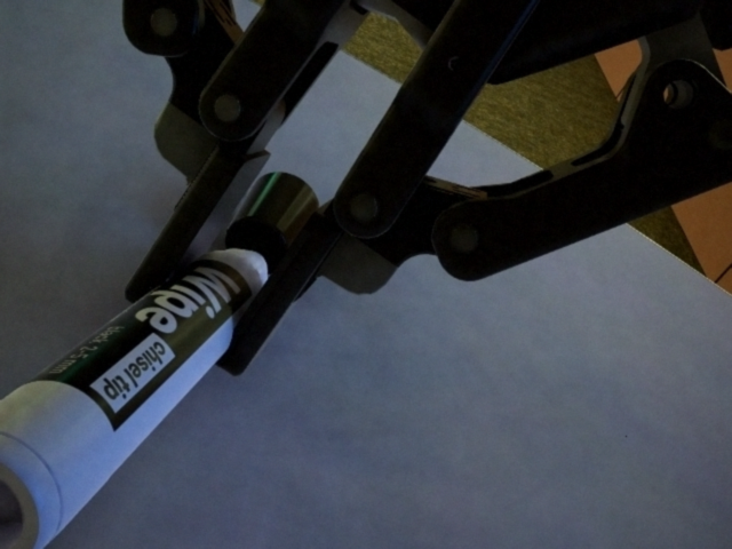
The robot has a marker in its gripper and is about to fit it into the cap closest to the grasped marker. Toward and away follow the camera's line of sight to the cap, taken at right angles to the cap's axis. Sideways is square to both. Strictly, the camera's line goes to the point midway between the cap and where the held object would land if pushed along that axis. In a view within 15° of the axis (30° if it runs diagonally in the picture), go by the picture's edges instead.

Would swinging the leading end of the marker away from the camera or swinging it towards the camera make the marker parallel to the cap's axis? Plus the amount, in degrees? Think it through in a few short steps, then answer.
If it were straight, the marker would be seen about 38° from end-on
It's seen about 25° from end-on
Its tail end leans 38 - 25 = 13° towards the camera, so its leading end points away from the camera
=> 13° towards
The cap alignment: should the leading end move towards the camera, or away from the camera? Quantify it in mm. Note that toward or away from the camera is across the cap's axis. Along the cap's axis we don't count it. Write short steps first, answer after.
Leading end at (250, 266), cap at (255, 247)
Gap along the axis ≈ 7.6 mm
Pushed straight in, it lands at (261, 251)
Its miss has a component of 0.0 px away from the camera
Scale that way ≈ 3.27 px/mm
Offset = 0.0 / 3.27 = 0.0 mm
=> 0.0 mm
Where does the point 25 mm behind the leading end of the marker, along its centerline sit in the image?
(214, 299)
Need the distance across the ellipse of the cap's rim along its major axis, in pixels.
60
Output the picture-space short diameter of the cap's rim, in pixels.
48
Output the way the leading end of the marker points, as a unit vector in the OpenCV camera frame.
[0.19, -0.29, 0.94]
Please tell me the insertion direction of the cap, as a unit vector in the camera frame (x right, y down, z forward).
[0.24, -0.52, 0.82]
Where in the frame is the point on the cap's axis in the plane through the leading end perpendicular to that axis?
(244, 262)
